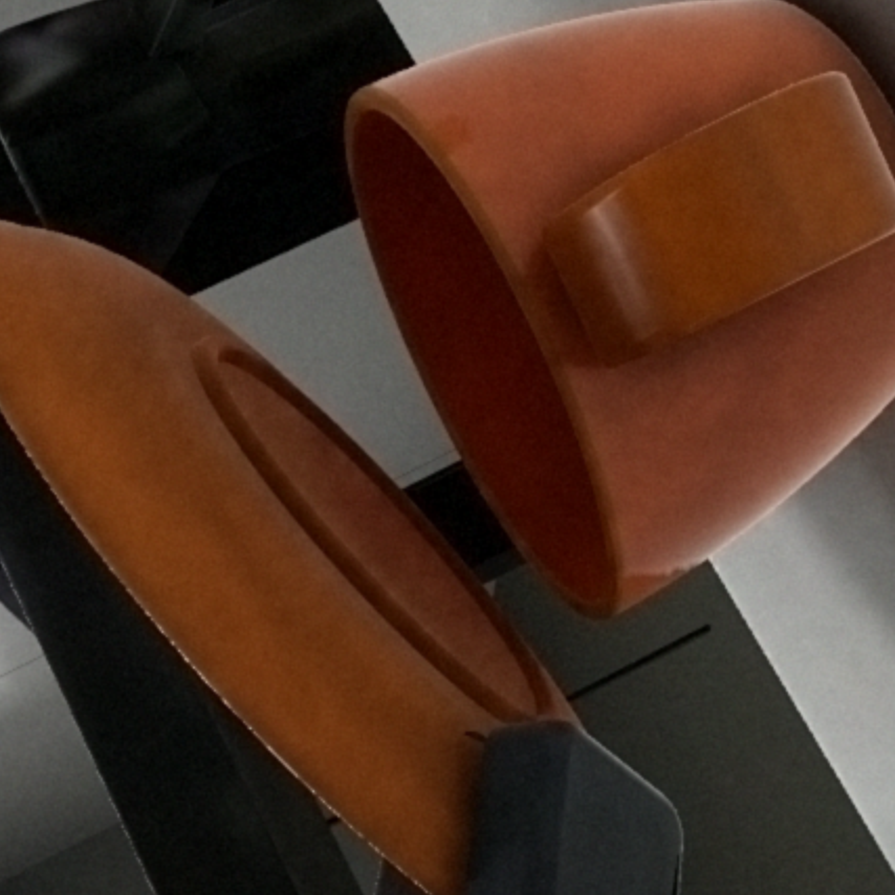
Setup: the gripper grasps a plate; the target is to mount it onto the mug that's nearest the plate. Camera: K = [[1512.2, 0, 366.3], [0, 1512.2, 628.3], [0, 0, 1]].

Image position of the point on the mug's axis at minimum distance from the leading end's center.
x=340, y=432

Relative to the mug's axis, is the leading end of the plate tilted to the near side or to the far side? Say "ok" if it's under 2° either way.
Near side

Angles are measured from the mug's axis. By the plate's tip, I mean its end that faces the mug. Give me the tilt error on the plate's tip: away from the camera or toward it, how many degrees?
Toward the camera, 15.5°

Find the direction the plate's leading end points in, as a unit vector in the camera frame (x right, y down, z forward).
[0.73, -0.65, -0.21]

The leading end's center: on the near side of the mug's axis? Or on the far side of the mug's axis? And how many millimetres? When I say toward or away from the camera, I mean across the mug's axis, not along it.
Near side, 3.0 mm

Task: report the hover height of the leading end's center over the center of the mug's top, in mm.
15.1 mm

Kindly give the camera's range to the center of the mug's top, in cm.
15.8 cm

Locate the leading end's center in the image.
x=390, y=527

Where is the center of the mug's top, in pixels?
x=471, y=368

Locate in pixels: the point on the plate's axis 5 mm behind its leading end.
x=354, y=560

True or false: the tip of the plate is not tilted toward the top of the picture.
False

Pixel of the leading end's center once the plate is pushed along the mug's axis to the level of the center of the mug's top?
x=523, y=461
